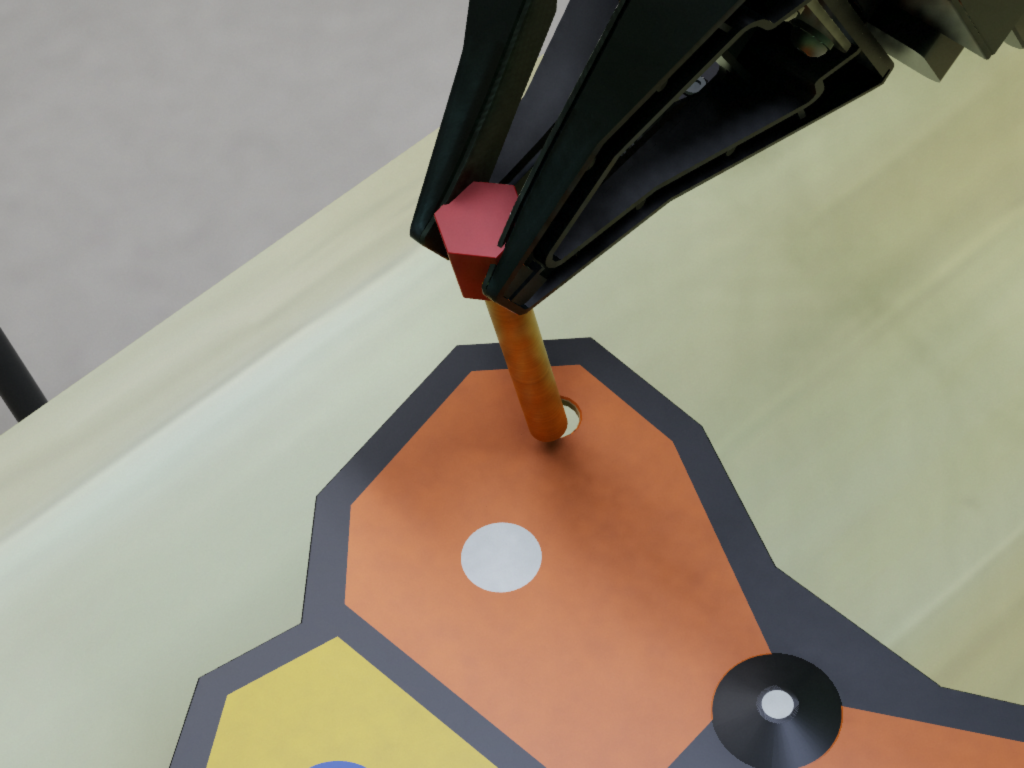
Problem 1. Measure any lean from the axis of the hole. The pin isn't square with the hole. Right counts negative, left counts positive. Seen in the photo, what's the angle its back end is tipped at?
7°

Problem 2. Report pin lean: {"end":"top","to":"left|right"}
{"end":"top","to":"left"}

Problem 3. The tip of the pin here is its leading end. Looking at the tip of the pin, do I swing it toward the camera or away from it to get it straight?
Toward

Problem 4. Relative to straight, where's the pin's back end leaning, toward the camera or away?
It's leaning toward the camera.

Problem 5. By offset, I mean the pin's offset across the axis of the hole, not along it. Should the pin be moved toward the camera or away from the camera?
away from the camera

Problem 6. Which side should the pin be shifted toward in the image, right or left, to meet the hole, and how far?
Right, 2 mm

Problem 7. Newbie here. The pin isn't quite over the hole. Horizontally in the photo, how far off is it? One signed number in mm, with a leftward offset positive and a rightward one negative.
+2 mm

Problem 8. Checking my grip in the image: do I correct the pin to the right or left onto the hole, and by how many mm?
Right, 2 mm
